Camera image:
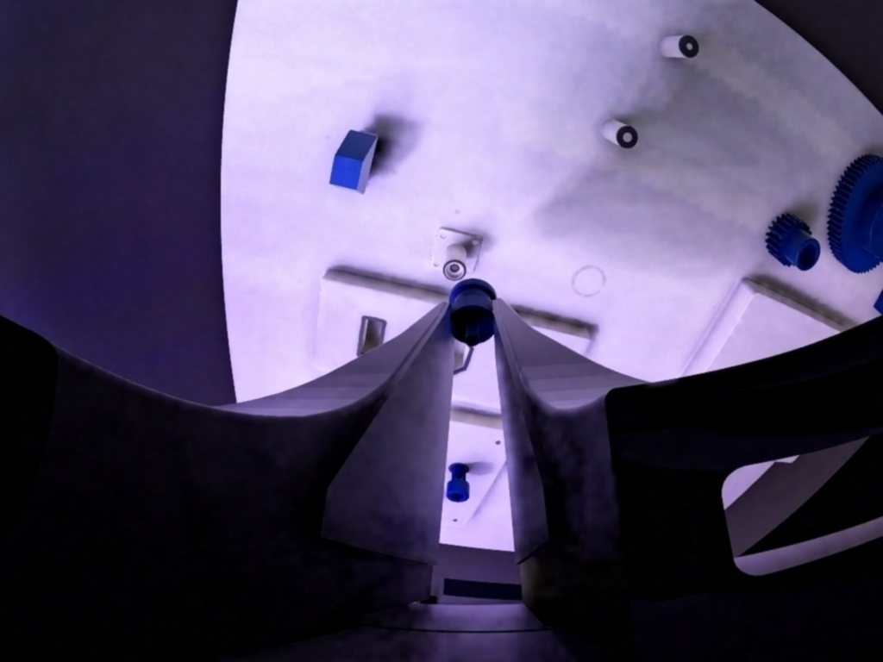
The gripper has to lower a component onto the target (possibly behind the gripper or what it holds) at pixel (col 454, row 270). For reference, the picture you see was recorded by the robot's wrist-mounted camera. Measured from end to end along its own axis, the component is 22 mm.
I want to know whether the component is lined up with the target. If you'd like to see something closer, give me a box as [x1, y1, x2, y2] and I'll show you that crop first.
[400, 220, 540, 360]
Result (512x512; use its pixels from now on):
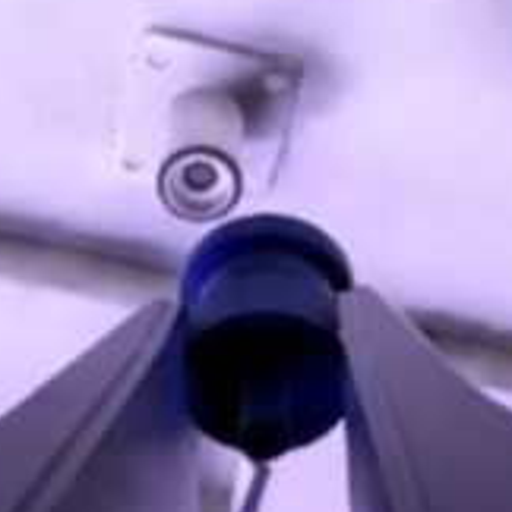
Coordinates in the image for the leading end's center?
[267, 286]
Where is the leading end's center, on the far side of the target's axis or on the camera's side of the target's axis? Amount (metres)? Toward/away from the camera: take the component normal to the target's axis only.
Camera's side, 0.0025 m
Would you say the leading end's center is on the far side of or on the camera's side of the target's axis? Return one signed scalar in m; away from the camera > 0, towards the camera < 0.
-0.0025
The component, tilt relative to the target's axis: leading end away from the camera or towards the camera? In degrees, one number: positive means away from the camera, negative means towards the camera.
-1.1
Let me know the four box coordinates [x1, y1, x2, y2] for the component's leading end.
[179, 210, 354, 357]
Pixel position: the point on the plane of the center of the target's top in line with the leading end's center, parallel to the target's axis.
[264, 164]
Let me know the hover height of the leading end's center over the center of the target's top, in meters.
0.0231 m
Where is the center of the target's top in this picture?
[199, 186]
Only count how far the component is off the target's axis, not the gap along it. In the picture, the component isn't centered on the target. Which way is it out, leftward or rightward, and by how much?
Rightward, 6.3 mm
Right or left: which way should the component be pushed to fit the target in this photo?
It should be pushed to the left.
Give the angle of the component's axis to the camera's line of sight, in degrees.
32.0°
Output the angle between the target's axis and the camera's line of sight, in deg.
27.1°
